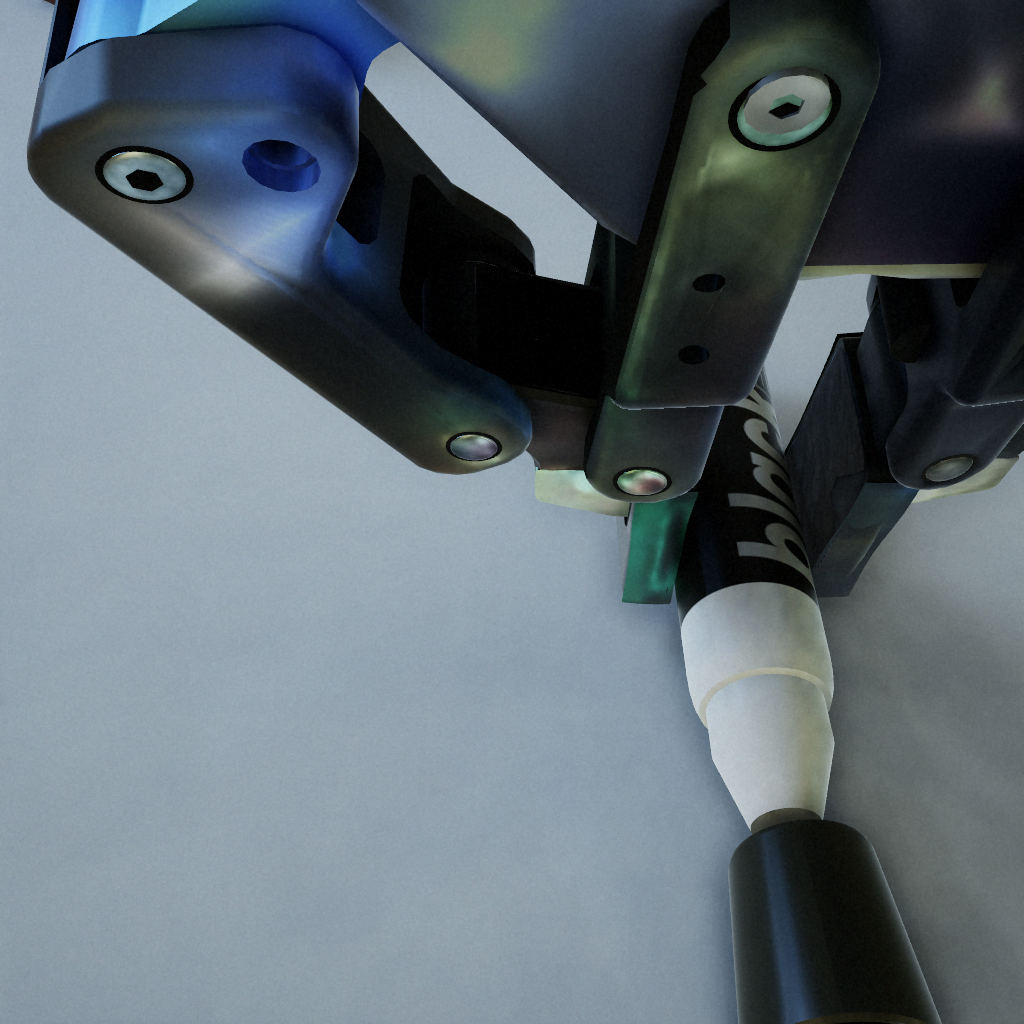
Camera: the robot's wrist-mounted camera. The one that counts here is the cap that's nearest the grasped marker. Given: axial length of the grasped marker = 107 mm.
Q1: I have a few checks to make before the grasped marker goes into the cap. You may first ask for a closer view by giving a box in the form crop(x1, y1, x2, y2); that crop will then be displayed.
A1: crop(550, 550, 970, 970)
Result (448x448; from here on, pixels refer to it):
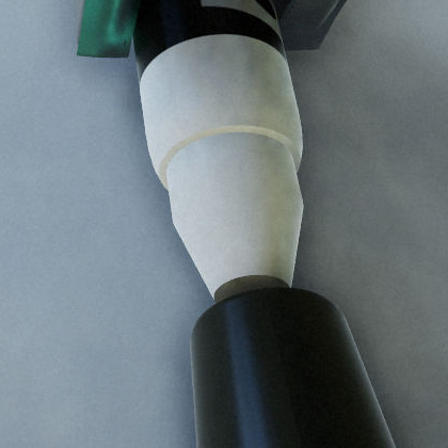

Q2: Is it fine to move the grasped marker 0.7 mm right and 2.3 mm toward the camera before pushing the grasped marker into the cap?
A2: Not yet. That move goes the wrong way. Tilt the grasped marker's rear end 4° away from the camera, pivoting on its leading end. Move the grasped marker 0.7 mm right and 2.3 mm away from the camera. Then push it straight in.

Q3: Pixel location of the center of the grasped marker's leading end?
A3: (252, 294)

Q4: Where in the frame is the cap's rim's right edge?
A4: (337, 319)

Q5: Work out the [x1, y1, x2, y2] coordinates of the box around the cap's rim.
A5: [196, 290, 337, 368]

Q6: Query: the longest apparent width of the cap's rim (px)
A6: 141 px

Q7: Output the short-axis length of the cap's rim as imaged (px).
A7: 76 px

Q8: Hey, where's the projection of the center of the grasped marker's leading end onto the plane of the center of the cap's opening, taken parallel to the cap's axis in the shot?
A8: (257, 319)
